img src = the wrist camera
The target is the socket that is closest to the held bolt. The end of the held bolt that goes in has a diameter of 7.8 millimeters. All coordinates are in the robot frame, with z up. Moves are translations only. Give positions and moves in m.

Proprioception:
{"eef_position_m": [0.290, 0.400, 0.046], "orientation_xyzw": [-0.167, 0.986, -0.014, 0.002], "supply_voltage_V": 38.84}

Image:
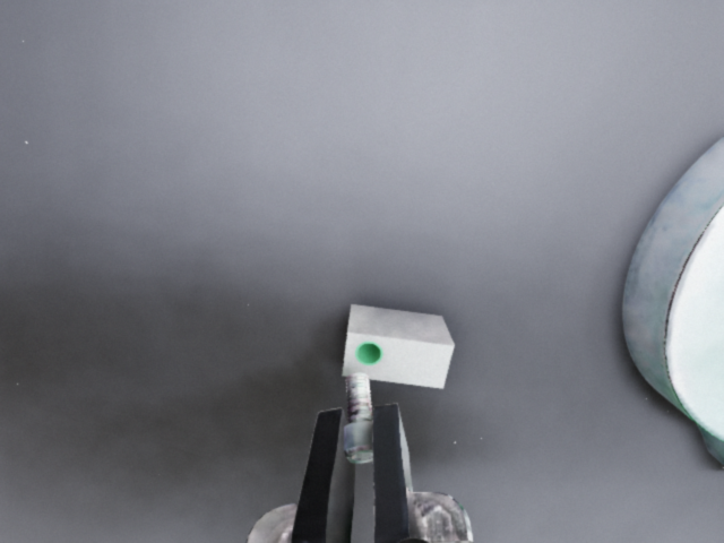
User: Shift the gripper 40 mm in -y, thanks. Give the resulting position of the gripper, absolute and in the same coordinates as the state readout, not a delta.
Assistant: [0.290, 0.360, 0.046]

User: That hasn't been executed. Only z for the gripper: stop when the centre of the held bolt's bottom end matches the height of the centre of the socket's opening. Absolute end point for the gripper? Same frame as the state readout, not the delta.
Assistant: [0.290, 0.400, 0.036]
